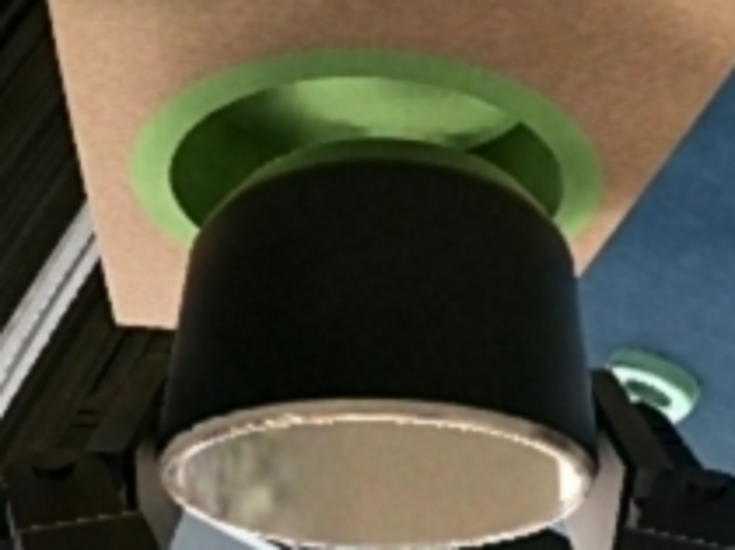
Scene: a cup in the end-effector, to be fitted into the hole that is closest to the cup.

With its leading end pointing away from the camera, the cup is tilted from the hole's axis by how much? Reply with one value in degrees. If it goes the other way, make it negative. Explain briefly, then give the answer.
Leading end at x=382, y=231
30 mm back along its center line: x=378, y=415
If it were straight, that would be at x=376, y=421
The difference has a component of 5.4 px toward the camera
At about 2.17 px/mm, that's 5.4 / 2.17 = 2.5 mm
Its rear end leans asin(2.5 / 30) = 5° that way, so its leading end points away from the camera
Answer: 5
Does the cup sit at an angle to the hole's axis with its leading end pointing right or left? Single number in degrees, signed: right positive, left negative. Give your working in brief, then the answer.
Leading end at x=382, y=231
30 mm back along its center line: x=378, y=415
If it were straight, that would be at x=376, y=421
The difference has a component of 2.0 px right
At about 7.19 px/mm, that's 2.0 / 7.19 = 0.3 mm
Its rear end leans asin(0.3 / 30) = 1° that way, so its leading end points left
Answer: -1
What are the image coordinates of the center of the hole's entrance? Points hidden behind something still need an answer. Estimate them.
x=365, y=195
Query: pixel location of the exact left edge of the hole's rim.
x=171, y=190
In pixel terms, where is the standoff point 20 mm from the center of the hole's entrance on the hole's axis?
x=360, y=313
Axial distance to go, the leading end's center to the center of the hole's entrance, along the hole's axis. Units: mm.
6.6 mm
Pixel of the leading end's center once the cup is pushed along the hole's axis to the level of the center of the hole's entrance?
x=383, y=194
